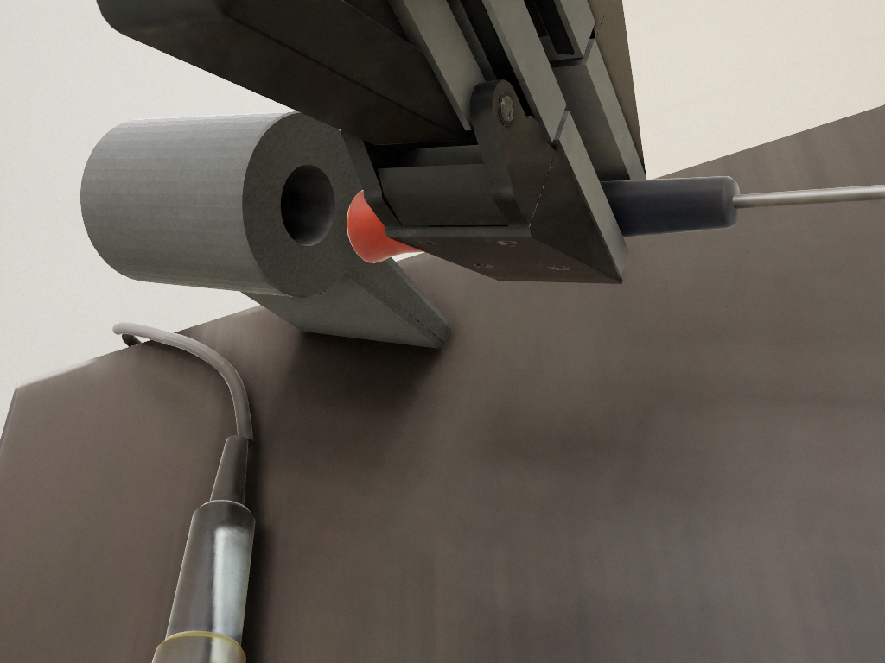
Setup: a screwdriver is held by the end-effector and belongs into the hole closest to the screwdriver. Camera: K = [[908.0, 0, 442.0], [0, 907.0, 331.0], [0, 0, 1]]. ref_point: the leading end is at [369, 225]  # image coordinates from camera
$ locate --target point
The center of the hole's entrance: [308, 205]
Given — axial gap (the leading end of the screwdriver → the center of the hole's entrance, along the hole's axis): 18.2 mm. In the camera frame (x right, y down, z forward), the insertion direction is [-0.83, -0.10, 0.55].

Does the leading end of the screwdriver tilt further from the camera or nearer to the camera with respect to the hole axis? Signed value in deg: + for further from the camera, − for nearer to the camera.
0.4
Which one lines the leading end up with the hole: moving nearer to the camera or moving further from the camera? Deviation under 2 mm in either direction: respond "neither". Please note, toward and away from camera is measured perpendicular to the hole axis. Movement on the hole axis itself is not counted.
neither
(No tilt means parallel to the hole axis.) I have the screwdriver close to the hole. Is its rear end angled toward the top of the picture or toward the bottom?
Top
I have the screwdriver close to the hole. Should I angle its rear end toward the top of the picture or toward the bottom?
Bottom
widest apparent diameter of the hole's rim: 81 px
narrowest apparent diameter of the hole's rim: 54 px
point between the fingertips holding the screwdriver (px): [566, 225]
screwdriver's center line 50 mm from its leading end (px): [576, 212]
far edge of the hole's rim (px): [335, 206]
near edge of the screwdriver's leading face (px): [344, 225]
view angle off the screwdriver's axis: 51.5 degrees
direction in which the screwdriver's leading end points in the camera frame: [-0.83, -0.01, 0.56]
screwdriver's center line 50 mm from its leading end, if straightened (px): [576, 234]
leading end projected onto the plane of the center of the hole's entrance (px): [307, 223]
